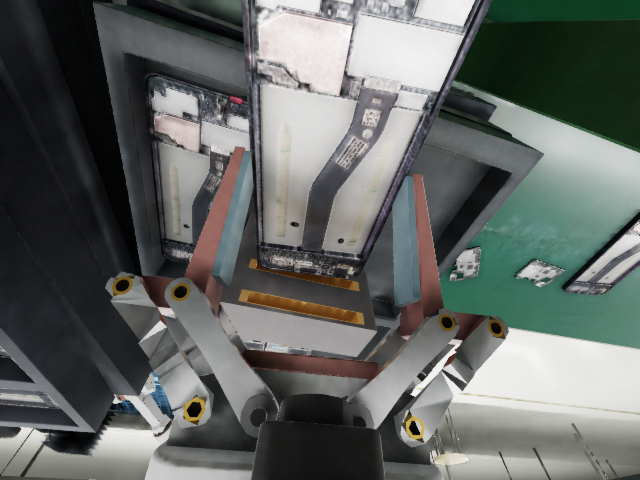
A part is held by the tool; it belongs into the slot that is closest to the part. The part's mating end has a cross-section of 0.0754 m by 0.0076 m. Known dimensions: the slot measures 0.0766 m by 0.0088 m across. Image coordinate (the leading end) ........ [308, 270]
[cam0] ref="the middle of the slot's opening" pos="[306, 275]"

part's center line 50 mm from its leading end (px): [318, 224]
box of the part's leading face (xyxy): [263, 261, 351, 279]
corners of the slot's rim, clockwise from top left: [257, 260], [352, 281], [353, 290], [255, 268]
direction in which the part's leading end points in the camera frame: [-0.15, 0.65, 0.75]
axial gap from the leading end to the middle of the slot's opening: 5.6 mm
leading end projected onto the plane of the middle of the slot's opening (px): [306, 275]
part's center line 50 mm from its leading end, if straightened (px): [330, 217]
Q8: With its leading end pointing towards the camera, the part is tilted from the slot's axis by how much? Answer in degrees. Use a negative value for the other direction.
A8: -12
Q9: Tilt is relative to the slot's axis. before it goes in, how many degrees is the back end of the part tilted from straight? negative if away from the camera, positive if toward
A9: +12°
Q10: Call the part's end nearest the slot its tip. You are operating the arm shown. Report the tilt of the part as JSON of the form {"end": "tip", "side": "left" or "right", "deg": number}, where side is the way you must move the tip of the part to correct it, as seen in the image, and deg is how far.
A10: {"end": "tip", "side": "left", "deg": 6}
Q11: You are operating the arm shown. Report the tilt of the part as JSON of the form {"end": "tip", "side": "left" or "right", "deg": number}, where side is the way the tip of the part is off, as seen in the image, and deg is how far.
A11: {"end": "tip", "side": "right", "deg": 6}
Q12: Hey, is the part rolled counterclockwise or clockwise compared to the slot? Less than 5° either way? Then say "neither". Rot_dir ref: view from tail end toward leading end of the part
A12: neither
